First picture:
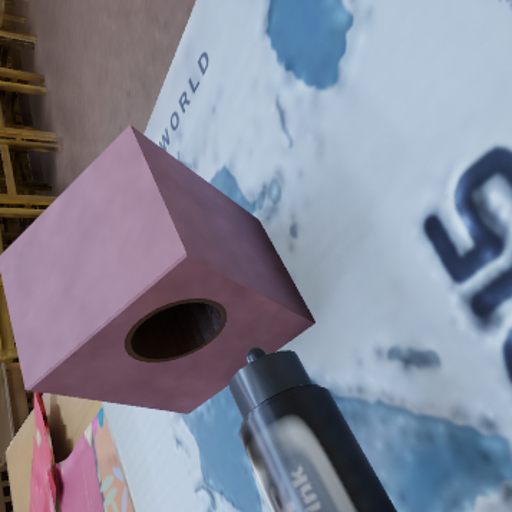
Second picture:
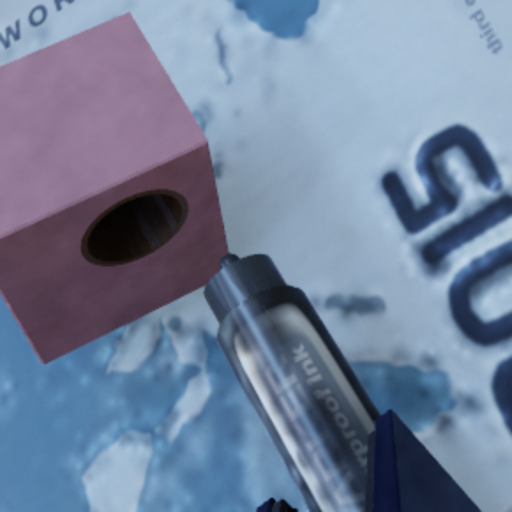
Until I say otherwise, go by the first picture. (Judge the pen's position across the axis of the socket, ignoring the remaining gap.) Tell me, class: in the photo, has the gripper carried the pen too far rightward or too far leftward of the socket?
It has carried it too far rightward.
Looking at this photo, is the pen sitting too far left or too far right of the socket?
It's sitting too far right.
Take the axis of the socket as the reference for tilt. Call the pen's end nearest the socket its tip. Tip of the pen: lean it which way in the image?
Right
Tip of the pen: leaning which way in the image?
Left
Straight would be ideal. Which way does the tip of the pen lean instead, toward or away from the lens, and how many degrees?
Toward the lens, 2°
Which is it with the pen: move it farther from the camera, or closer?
Move it farther from the camera, 4.2 mm.
